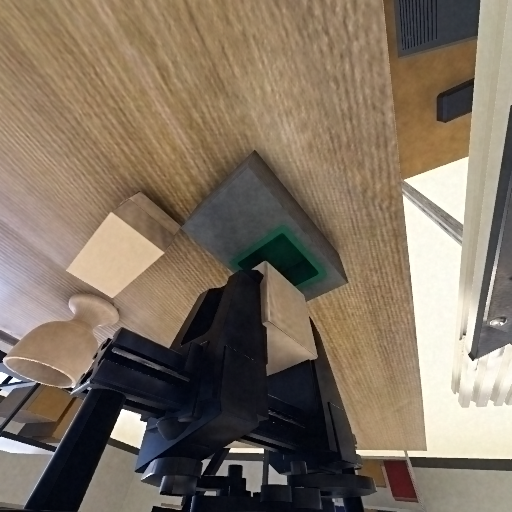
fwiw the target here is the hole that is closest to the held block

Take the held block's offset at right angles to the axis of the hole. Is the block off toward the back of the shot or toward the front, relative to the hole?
Toward the back

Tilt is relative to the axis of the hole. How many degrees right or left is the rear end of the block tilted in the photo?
5.0° right.

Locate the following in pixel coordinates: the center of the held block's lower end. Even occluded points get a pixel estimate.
[262, 293]

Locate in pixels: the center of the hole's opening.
[277, 268]

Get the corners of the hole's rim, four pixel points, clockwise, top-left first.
[236, 263], [282, 232], [320, 273], [274, 296]

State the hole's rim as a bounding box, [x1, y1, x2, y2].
[236, 232, 320, 296]

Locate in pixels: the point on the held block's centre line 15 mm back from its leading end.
[262, 319]

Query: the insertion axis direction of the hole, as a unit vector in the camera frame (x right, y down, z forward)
[0.10, -0.61, 0.79]

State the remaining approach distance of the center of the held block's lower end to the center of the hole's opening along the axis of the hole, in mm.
14.8 mm

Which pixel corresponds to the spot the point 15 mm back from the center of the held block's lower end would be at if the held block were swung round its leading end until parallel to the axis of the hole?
[259, 319]

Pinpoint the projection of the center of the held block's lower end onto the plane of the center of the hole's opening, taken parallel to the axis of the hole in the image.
[264, 272]

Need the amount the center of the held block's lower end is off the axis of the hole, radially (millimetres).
7.8 mm
